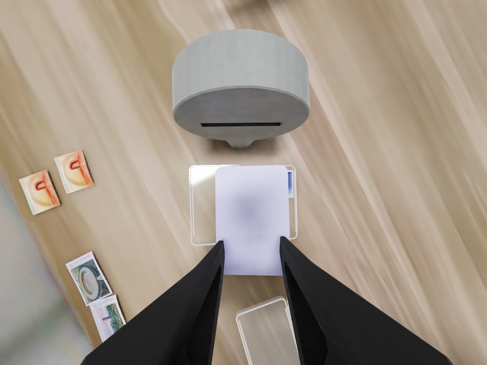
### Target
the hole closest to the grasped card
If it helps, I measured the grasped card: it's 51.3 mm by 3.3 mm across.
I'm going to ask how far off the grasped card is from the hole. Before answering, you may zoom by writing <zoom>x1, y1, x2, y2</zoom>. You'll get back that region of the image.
<zoom>90, 50, 340, 300</zoom>
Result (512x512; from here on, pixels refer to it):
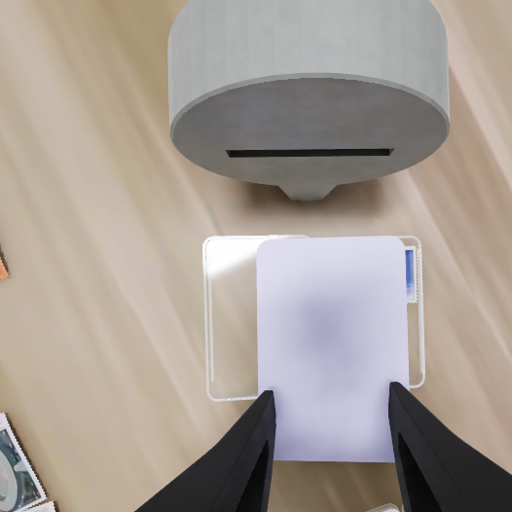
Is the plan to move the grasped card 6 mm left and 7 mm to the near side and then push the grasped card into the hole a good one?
Not yet. Roll the grasped card 6 deg clockwise, as seen from its tail end. Then make that move, and guide it straight in.
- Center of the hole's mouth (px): (310, 153)
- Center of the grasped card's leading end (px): (329, 238)
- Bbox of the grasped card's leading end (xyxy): [260, 235, 400, 240]
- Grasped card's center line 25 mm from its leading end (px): (330, 309)
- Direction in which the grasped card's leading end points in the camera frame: [-0.02, -1.00, 0.04]
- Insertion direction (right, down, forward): [-0.03, -1.00, 0.01]
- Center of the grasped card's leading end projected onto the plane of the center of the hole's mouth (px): (327, 159)
